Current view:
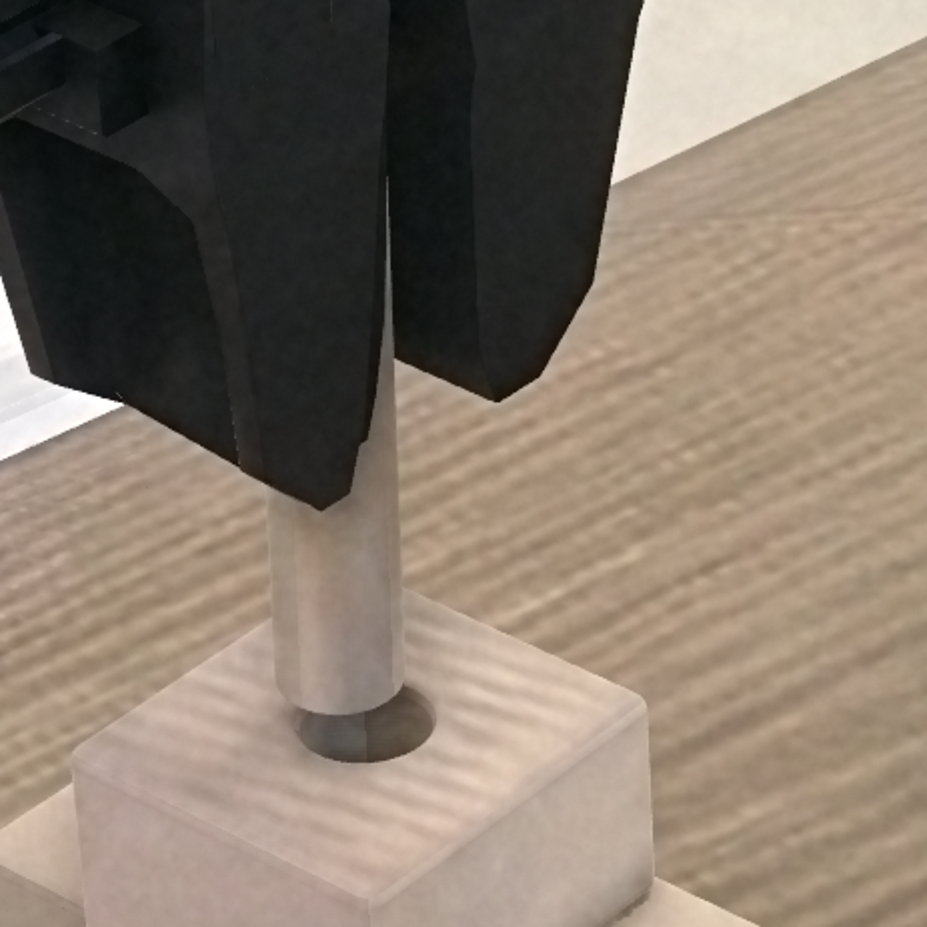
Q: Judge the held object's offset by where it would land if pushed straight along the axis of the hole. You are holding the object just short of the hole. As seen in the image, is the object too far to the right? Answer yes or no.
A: No
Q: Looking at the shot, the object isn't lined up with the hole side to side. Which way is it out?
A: Left
